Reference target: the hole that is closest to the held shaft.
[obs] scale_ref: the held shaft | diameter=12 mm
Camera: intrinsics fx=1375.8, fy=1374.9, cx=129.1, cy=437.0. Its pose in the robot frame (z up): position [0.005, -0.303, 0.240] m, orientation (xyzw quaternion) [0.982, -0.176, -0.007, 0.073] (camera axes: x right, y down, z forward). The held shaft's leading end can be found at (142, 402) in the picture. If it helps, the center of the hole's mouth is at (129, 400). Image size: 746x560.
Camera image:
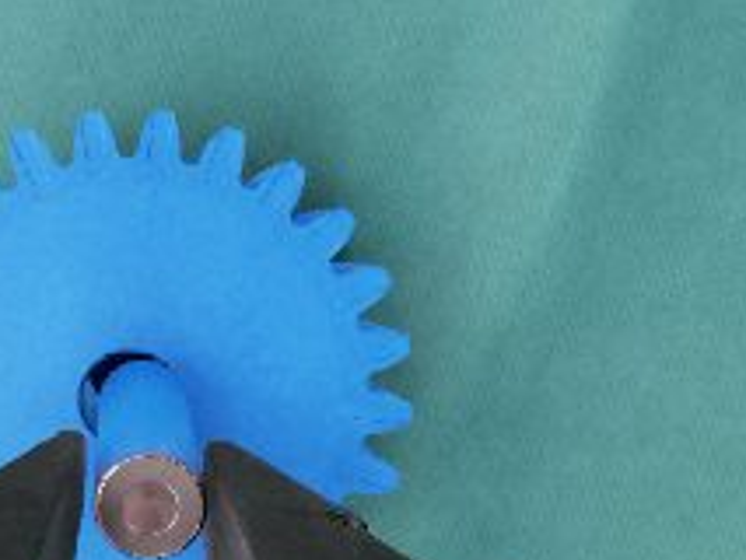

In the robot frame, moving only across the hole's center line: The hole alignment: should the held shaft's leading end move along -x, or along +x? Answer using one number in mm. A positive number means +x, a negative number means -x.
-1.6
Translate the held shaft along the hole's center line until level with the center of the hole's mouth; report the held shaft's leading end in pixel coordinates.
(141, 399)
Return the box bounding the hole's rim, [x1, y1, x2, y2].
[82, 352, 177, 447]
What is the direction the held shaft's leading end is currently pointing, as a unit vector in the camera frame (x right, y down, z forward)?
[-0.01, -0.24, 0.97]
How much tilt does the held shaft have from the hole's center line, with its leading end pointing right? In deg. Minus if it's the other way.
0
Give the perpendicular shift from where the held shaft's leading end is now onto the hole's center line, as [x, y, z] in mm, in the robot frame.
[-1.6, 0.5, 0.0]
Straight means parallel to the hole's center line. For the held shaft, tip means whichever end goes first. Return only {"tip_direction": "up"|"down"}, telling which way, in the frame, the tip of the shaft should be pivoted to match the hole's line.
{"tip_direction": "down"}
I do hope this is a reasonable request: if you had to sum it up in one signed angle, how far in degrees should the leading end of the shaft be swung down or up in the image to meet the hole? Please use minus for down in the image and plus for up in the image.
-6°
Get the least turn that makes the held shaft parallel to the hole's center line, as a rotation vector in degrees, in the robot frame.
[-5, 2, 0]
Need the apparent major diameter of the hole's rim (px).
96 px
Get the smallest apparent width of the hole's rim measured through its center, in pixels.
94 px
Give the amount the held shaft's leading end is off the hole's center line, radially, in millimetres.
1.7 mm
